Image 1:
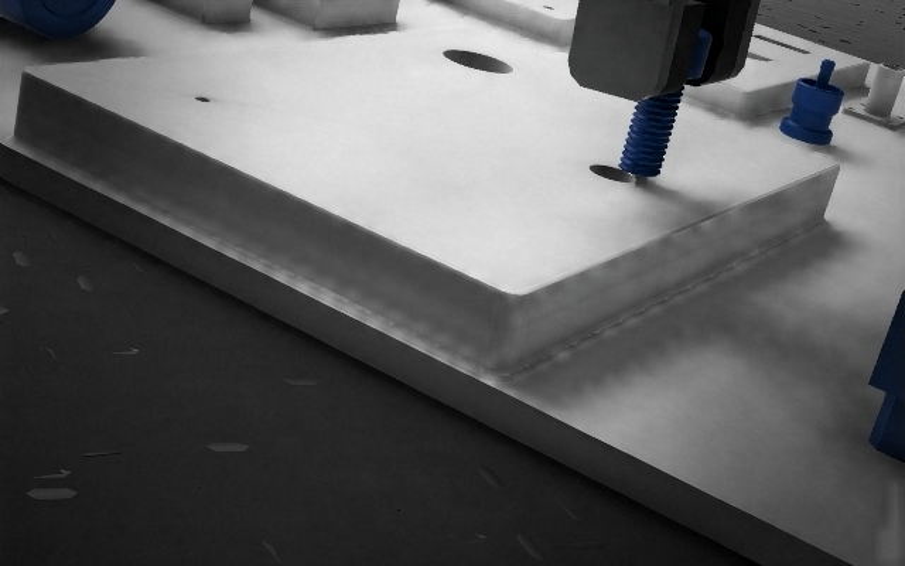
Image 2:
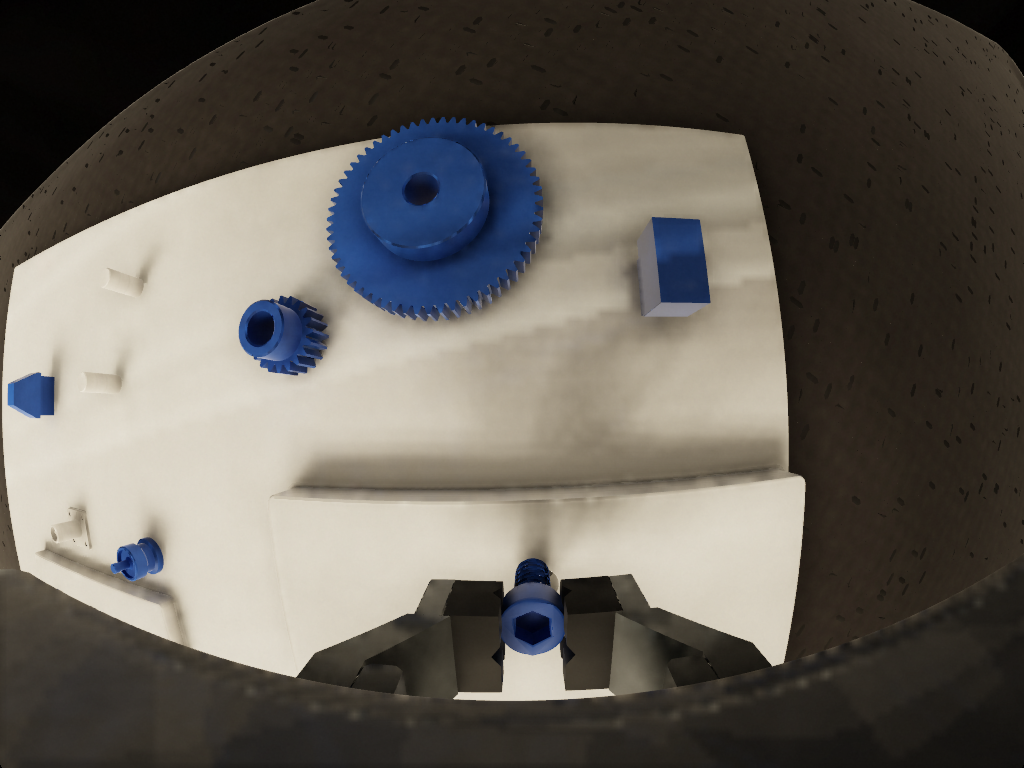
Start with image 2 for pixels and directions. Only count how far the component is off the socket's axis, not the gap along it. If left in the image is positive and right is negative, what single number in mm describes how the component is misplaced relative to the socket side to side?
+1.9 mm
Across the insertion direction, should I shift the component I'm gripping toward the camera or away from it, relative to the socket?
I should shift it away from the camera.
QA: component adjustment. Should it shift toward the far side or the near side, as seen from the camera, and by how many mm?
Far side, 4.2 mm
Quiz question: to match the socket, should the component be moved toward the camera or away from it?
Away from it
